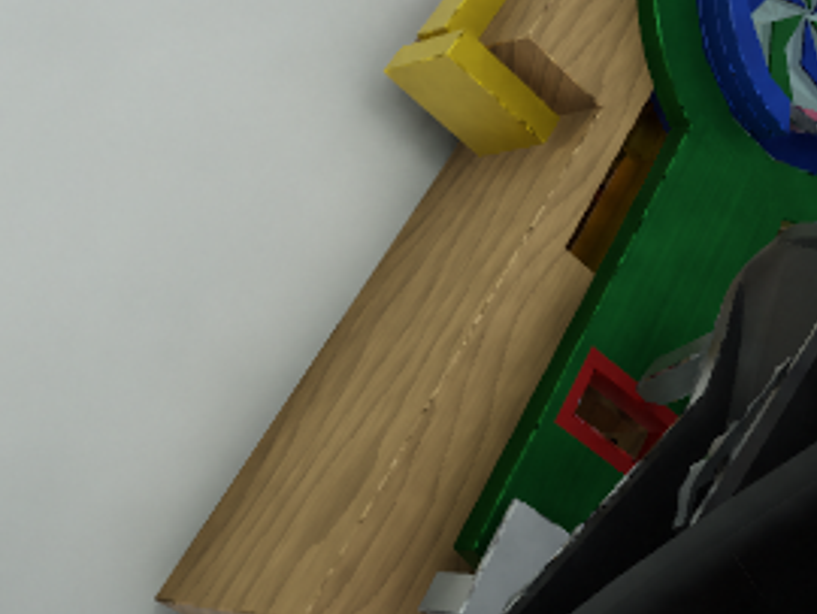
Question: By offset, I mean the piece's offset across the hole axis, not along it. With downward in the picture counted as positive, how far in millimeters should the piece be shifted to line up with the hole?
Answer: +1 mm
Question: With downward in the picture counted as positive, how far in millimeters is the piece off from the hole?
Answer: -1 mm
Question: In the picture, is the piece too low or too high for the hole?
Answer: It's too high in the picture.
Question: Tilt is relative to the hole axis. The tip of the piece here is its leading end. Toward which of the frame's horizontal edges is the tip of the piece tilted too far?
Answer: Toward the bottom edge
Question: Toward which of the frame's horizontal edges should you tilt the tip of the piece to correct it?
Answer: Toward the top edge
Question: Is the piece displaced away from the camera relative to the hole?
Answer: Yes
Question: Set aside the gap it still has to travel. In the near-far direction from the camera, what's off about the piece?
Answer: It's too far from the camera.
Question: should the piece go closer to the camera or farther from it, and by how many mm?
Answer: closer to the camera, 2 mm
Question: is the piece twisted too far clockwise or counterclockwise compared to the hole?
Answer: clockwise
